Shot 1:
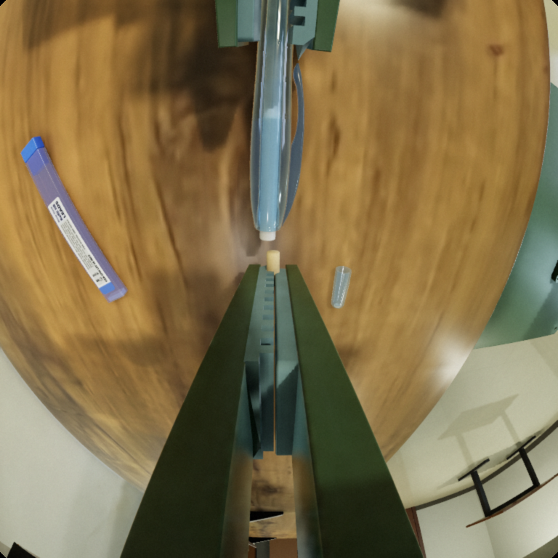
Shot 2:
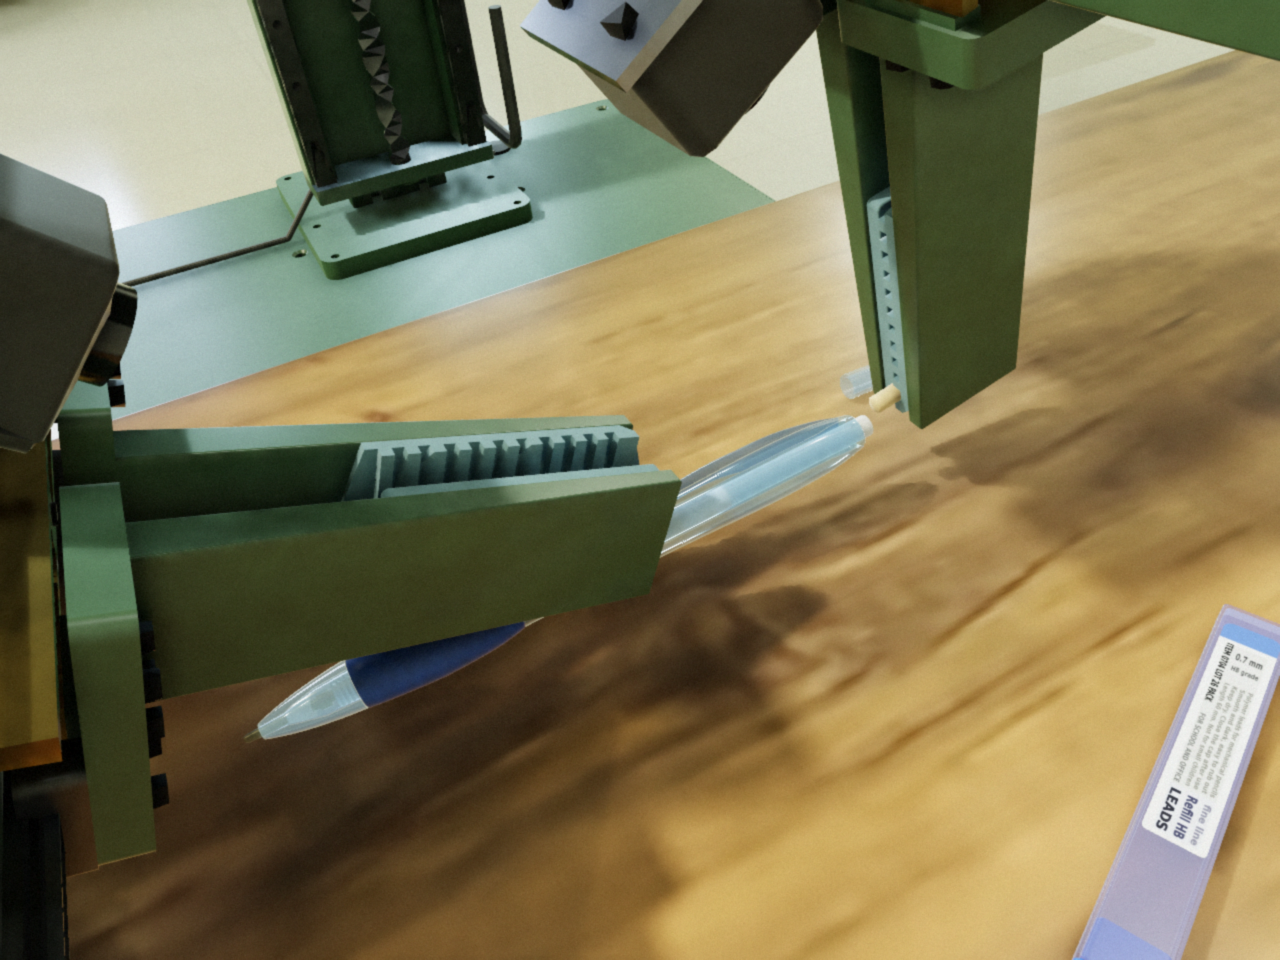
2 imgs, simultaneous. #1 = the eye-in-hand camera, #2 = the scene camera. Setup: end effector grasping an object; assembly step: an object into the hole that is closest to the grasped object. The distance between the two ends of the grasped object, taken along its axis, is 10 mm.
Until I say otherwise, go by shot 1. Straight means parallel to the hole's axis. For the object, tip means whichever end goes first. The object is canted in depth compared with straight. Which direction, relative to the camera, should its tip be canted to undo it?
Toward the camera
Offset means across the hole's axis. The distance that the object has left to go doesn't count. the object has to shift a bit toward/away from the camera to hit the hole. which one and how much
away, 2.2 mm
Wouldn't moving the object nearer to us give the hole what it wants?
No
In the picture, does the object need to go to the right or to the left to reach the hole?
It needs to go to the left.
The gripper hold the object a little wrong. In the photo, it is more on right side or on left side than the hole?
Right side
